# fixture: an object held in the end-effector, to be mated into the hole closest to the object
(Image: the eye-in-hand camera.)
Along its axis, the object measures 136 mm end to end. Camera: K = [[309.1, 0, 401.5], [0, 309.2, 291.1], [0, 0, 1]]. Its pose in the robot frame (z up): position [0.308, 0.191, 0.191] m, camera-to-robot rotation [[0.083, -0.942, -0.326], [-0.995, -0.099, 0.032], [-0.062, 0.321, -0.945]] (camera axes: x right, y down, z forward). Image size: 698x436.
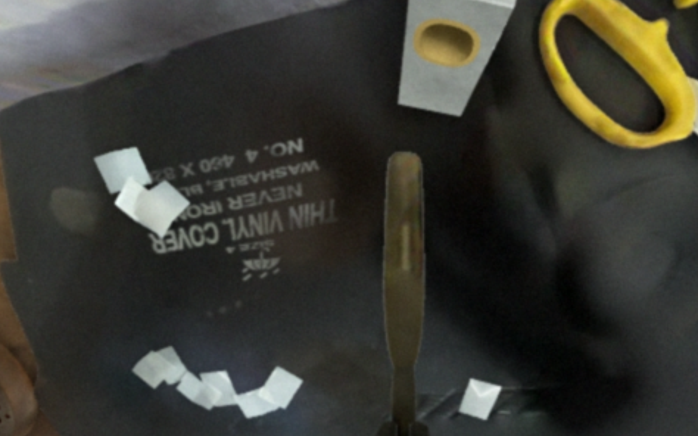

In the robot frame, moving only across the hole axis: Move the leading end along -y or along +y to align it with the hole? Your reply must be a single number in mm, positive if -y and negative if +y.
9

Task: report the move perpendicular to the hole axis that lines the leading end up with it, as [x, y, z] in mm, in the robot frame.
[3.5, -8.6, 12.6]

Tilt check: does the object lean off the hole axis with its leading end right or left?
Left
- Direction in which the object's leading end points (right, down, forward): [0.01, -0.99, 0.15]
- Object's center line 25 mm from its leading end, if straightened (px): (393, 227)

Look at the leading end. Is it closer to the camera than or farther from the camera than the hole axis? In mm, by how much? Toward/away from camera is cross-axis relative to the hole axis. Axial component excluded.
14 mm farther

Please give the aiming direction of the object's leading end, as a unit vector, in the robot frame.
[0.88, 0.09, -0.46]

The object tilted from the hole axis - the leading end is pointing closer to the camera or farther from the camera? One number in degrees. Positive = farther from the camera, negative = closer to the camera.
10.5

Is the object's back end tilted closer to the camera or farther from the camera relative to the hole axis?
Closer
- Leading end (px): (404, 157)
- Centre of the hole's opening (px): (446, 45)
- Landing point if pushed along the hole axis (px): (417, 70)

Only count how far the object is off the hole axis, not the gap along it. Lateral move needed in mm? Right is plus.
8 mm

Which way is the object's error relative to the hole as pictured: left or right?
Left
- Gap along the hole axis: 31 mm

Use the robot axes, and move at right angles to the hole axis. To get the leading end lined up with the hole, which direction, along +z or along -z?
+z
